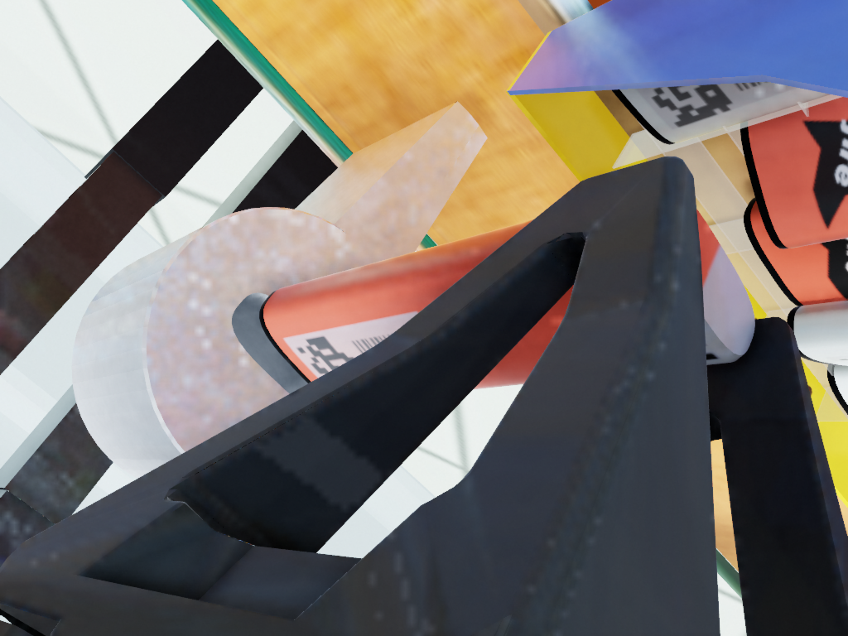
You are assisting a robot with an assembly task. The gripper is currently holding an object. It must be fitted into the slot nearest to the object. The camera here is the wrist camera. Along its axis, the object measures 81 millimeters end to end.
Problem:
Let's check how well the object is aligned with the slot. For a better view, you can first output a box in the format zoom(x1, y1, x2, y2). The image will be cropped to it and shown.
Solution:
zoom(170, 230, 470, 530)
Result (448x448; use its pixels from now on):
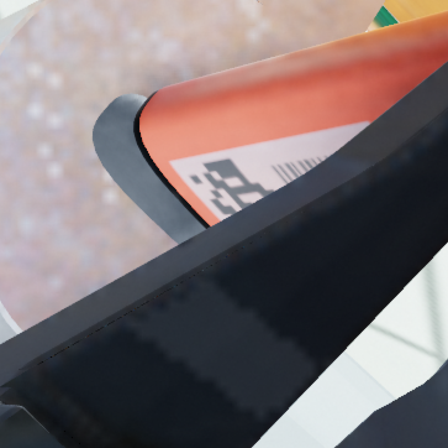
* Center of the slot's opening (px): [177, 180]
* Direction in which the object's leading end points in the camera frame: [-0.67, 0.13, 0.73]
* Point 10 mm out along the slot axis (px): [215, 173]
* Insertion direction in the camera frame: [-0.57, 0.11, 0.81]
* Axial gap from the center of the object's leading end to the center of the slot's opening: 7.2 mm
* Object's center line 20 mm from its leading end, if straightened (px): [294, 158]
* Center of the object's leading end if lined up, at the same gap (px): [204, 175]
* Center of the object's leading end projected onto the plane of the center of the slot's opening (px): [181, 180]
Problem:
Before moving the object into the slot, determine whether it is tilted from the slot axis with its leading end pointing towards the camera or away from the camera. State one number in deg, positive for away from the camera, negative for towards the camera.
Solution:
-8
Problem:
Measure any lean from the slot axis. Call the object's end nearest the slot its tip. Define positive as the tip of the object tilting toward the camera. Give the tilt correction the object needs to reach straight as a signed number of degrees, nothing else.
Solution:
-8
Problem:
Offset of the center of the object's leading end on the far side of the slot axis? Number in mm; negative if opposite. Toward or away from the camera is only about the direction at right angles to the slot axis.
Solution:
0.6
